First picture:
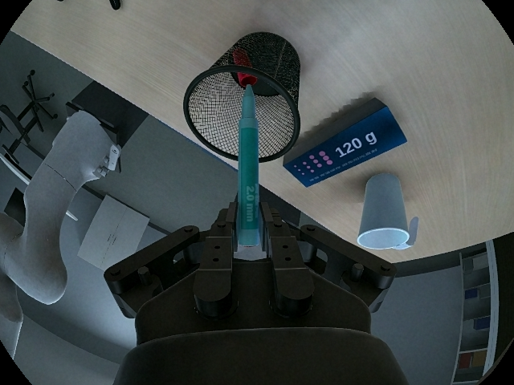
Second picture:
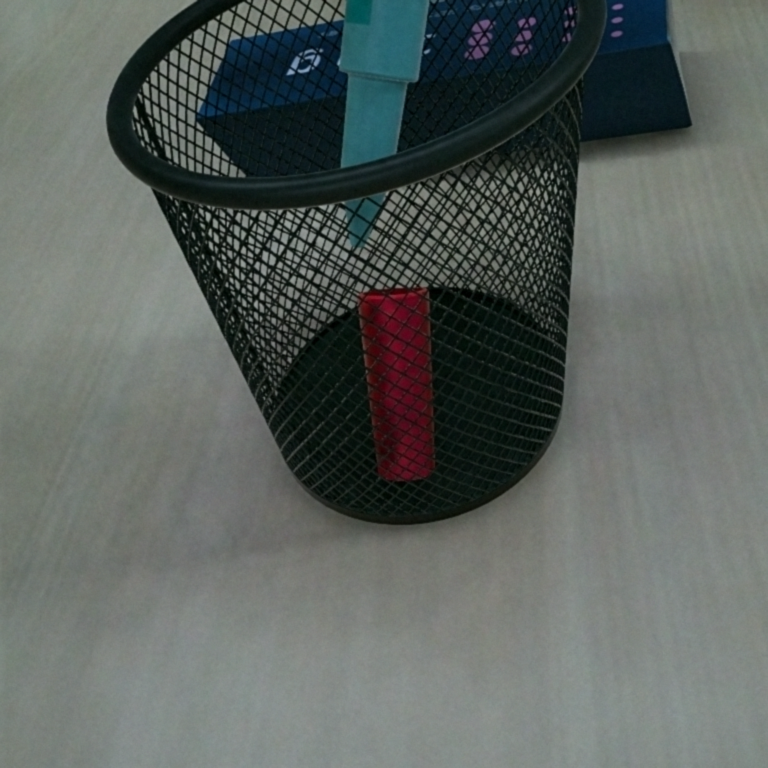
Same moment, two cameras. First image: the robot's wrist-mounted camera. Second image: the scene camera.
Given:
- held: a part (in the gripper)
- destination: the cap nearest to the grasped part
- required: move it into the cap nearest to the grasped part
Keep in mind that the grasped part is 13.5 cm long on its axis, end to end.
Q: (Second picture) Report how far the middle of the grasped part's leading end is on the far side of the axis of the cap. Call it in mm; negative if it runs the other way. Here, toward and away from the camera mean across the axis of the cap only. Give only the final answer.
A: -6
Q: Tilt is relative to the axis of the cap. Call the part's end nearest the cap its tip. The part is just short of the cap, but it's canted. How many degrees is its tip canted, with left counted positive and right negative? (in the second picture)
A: +12°
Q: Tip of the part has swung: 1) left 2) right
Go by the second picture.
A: 1
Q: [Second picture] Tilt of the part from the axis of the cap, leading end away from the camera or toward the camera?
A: Away
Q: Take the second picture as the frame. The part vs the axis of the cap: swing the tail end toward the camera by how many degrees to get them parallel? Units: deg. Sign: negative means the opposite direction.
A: -10
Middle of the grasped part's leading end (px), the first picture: [248, 84]
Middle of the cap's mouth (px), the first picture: [248, 81]
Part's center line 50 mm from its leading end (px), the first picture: [248, 138]
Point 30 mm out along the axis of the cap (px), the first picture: [256, 106]
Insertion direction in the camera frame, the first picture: [-0.25, -0.96, 0.14]
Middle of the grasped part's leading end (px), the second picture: [357, 246]
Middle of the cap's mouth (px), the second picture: [392, 291]
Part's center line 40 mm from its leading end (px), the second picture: [381, 50]
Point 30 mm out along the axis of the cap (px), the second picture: [382, 156]
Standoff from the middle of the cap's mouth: 11 mm
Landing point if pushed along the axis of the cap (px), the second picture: [361, 296]
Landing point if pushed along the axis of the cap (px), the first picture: [245, 75]
